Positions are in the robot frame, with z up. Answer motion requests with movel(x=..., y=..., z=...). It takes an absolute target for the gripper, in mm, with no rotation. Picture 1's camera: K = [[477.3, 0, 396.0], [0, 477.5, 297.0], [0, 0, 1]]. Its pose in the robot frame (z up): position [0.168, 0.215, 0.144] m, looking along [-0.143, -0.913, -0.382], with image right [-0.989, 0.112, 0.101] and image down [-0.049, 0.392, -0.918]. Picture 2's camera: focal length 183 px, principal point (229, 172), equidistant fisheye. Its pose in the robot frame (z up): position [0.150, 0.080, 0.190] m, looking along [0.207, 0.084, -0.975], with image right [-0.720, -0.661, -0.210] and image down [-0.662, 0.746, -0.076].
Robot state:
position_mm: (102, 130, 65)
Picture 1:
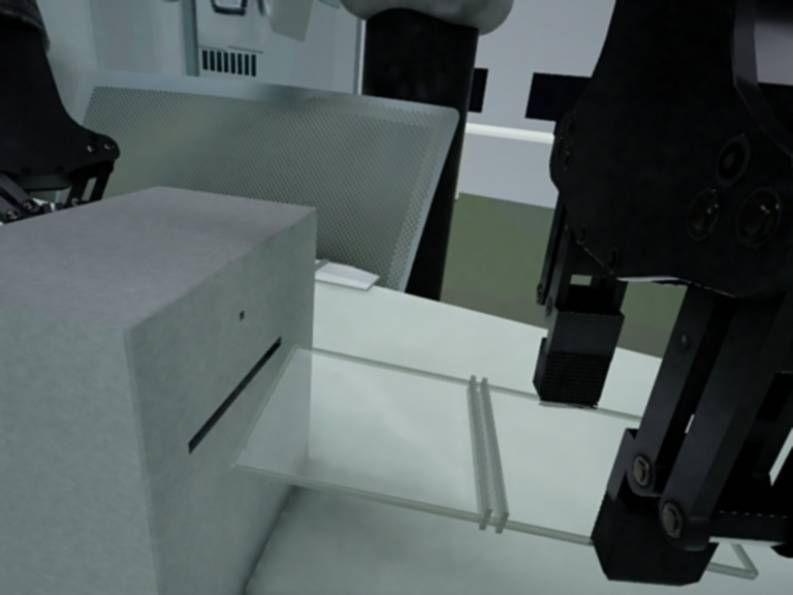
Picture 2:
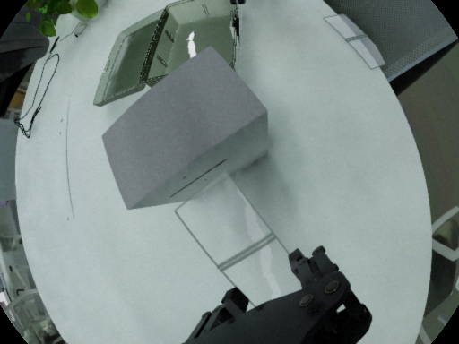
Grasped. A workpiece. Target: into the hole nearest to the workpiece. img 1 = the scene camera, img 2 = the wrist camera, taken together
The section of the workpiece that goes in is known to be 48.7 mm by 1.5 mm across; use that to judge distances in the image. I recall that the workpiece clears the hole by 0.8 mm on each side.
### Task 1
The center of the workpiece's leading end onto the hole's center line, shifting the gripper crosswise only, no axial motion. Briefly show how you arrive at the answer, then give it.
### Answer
Now at (102, 130, 65)
Move by (-1, -3, -1)
x: 102 - 1 = 101
y: 130 - 3 = 127
z: 65 - 1 = 64
Answer: movel(x=101, y=127, z=64)
